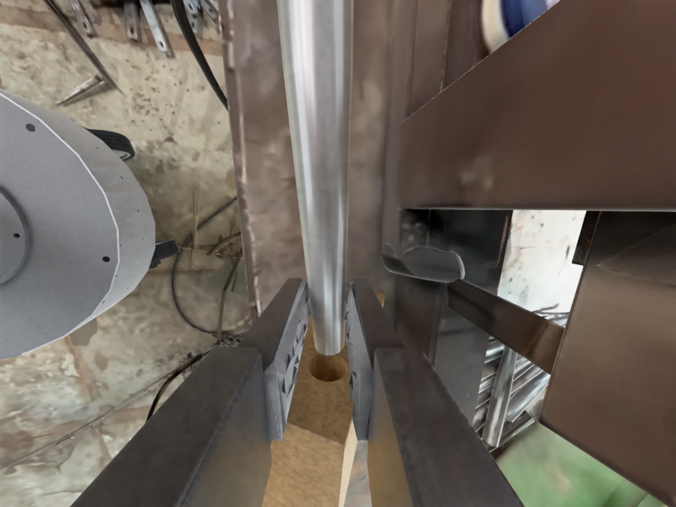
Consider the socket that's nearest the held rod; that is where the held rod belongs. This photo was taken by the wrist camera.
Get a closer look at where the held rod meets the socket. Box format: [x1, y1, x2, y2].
[220, 250, 440, 470]
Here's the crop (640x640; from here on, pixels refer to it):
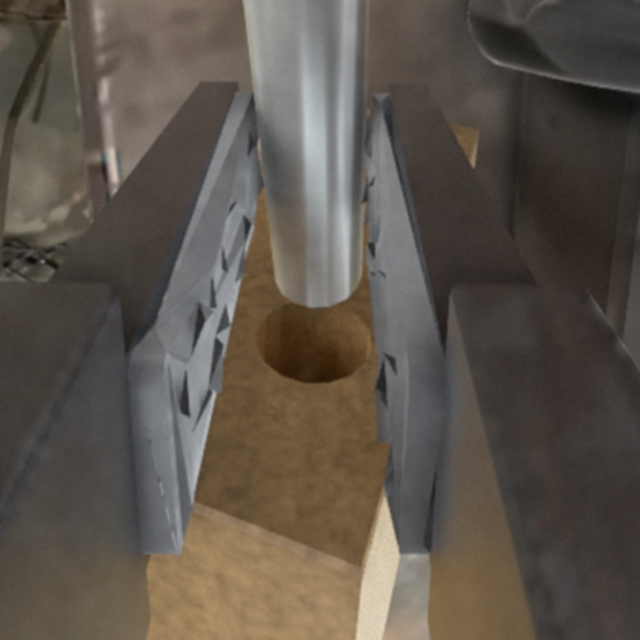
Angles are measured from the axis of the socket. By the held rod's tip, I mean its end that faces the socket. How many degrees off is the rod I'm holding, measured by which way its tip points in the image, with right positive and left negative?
5°
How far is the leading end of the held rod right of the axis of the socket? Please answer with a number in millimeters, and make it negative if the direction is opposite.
0.1
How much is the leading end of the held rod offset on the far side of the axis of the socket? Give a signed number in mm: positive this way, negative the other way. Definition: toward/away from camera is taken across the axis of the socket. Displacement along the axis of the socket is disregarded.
-0.5
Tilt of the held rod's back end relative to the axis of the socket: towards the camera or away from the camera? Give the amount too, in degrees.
Towards, 11 degrees
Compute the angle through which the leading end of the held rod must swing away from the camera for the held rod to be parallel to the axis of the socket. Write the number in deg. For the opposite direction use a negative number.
-11
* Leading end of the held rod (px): (318, 280)
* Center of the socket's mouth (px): (314, 337)
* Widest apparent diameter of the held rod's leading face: 86 px
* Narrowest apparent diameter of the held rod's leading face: 68 px
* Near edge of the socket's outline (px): (310, 383)
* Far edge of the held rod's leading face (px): (320, 247)
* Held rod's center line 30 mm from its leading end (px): (310, 77)
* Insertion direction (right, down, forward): [-0.07, 0.97, 0.22]
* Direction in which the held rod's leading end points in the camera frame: [0.02, 0.92, 0.40]
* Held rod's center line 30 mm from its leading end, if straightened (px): (335, 58)
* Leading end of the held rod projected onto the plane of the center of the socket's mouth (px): (314, 340)
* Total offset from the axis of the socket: 0.5 mm
